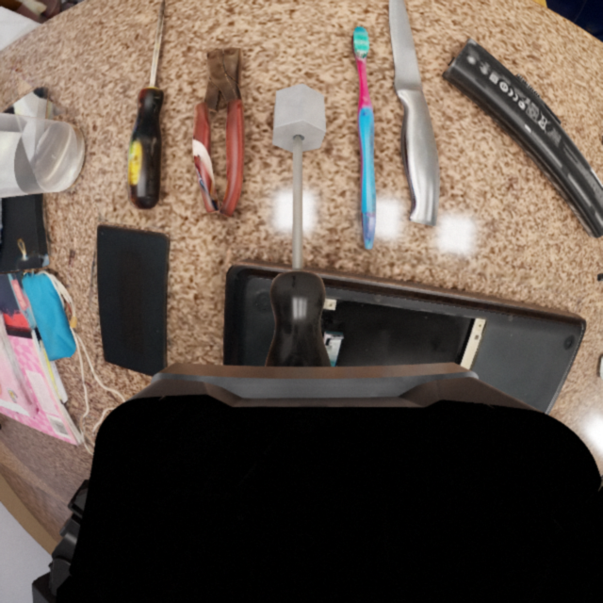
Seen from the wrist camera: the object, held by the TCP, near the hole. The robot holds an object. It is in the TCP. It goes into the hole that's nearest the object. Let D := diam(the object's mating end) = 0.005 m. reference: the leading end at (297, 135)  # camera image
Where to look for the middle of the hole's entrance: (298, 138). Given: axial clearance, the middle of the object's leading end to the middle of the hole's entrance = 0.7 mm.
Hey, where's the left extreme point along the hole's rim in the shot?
(292, 138)
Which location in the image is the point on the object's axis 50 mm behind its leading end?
(297, 217)
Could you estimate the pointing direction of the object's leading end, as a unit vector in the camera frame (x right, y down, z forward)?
[-0.01, -1.00, 0.10]
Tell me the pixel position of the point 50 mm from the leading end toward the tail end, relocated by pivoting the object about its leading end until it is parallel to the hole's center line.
(297, 216)
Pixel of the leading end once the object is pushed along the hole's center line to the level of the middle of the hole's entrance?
(297, 134)
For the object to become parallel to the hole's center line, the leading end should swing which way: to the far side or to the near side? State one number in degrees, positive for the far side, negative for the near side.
1.5
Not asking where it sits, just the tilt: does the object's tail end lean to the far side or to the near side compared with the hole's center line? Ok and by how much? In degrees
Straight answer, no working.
Far side, 1.5°
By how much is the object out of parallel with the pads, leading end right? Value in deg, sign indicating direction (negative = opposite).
-0.8
